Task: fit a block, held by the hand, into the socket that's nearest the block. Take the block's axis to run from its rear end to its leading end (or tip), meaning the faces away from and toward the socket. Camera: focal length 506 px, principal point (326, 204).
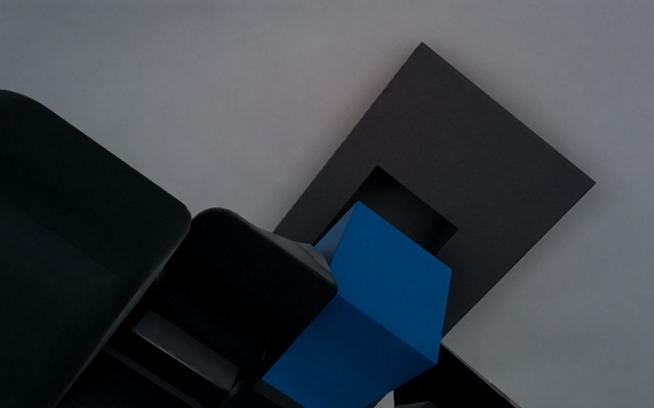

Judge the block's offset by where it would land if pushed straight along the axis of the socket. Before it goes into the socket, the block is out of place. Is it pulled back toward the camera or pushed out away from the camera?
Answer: Pushed out
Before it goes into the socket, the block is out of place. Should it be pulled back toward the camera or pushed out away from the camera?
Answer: Pulled back
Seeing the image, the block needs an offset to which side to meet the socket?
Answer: The right
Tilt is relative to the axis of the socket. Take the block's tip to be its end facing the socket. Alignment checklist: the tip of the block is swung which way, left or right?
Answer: right
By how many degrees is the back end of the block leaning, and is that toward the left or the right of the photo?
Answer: 6°, toward the left.
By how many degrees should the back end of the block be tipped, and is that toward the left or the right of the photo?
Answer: 6°, toward the right.
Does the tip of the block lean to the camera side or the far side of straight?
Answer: It leans to the camera side, by 21°.
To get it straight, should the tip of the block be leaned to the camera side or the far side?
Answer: Lean it 21° to the far side.
